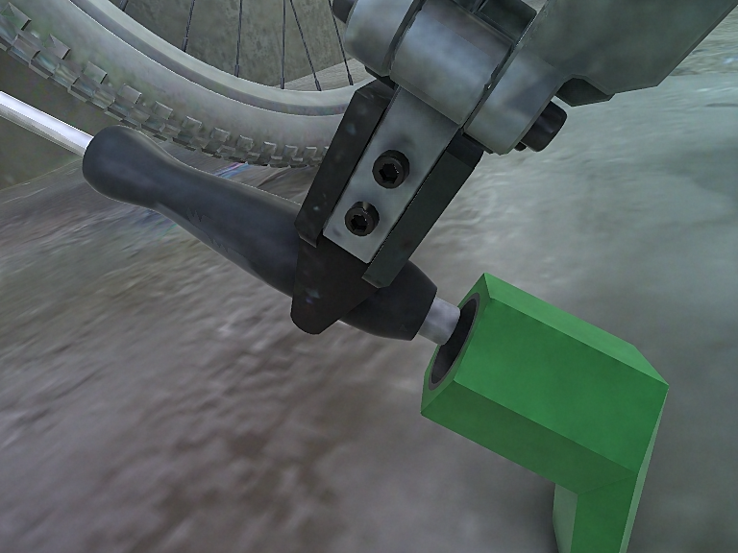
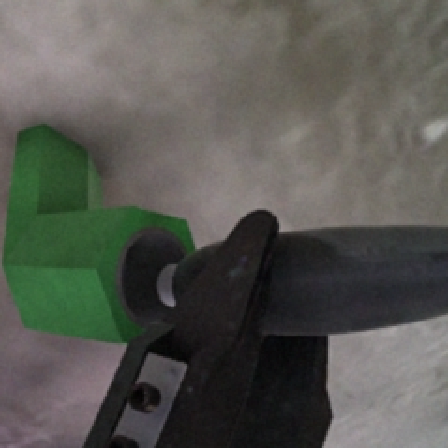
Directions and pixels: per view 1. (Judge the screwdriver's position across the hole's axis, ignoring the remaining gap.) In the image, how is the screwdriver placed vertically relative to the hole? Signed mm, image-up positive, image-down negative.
+2.6 mm

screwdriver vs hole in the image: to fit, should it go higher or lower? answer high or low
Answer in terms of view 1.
low

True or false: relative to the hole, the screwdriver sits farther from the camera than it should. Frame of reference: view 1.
True

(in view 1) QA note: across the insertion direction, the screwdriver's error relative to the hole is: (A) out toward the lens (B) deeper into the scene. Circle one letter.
B
